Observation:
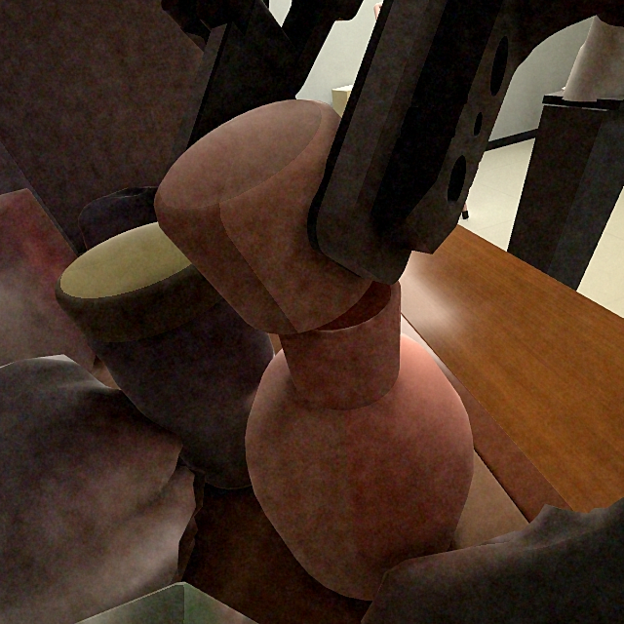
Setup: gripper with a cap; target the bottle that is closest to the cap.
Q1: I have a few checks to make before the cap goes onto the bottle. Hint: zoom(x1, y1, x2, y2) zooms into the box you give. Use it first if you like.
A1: zoom(150, 60, 490, 400)
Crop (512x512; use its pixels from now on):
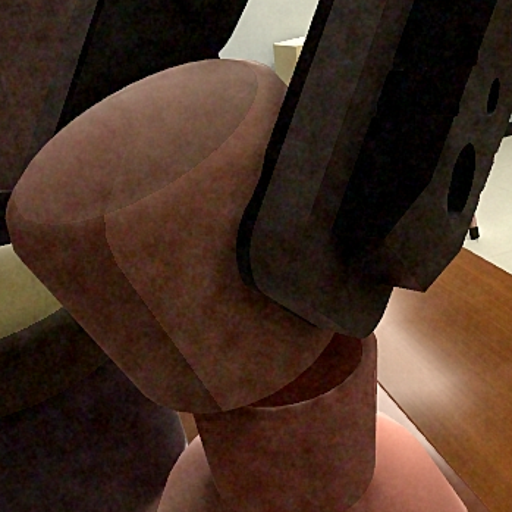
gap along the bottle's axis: 6 mm
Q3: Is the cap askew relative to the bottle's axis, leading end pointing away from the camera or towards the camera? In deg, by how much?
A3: away, 12 degrees
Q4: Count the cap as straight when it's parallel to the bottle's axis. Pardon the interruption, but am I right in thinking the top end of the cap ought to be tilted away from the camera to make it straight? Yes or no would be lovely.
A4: Yes
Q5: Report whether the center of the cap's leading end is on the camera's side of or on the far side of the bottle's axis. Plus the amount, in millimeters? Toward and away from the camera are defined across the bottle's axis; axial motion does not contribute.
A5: far side, 2 mm
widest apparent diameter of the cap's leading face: 233 px
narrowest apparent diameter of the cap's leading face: 156 px
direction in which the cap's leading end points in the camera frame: [0.34, 0.57, 0.75]
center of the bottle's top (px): (275, 348)
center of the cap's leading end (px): (228, 314)
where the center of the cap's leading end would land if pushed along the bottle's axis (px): (236, 349)
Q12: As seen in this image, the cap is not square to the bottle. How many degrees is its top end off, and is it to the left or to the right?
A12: 12 degrees, to the left
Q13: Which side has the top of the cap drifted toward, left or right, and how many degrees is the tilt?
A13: Left, 12°
